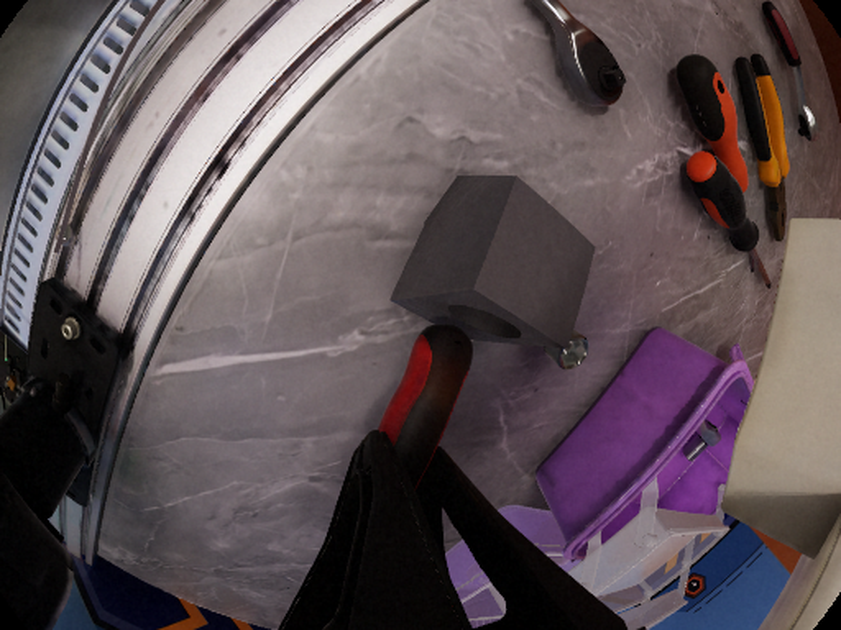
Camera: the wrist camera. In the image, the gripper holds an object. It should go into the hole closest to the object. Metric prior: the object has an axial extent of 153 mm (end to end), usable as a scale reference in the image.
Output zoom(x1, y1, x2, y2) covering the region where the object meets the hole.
zoom(370, 290, 600, 520)
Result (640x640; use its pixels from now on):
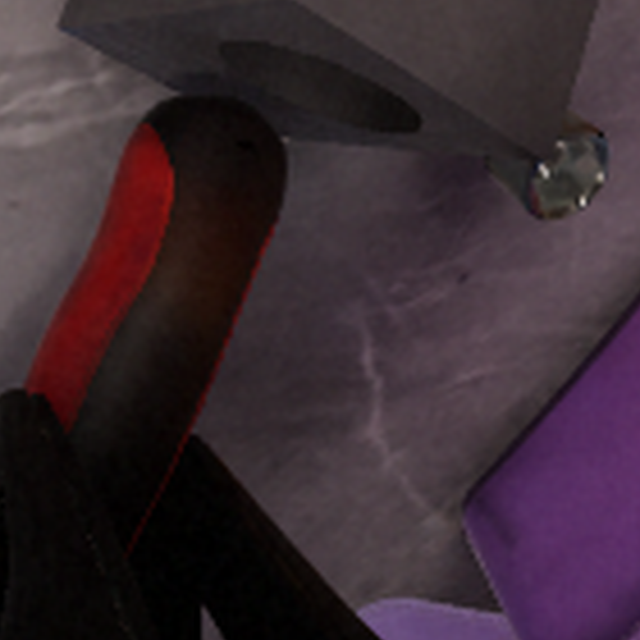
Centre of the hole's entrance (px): [319, 89]
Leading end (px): [232, 105]
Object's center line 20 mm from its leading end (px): [169, 260]
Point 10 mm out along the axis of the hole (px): [287, 170]
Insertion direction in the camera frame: [0.39, -0.90, 0.19]
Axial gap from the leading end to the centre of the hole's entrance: 4 mm
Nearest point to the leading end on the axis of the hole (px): [306, 121]
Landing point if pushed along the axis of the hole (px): [245, 75]

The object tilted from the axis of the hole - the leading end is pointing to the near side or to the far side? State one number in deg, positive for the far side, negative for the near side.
3

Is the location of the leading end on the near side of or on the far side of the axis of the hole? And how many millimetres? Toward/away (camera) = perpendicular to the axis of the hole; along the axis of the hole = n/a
7 mm to the far side

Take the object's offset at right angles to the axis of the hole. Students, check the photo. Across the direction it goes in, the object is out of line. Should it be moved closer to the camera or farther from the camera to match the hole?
Closer

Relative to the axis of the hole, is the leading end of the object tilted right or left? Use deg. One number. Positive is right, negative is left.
-1

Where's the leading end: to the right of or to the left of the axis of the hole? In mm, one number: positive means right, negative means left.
-9

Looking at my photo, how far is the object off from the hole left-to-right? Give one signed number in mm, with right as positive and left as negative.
-9 mm
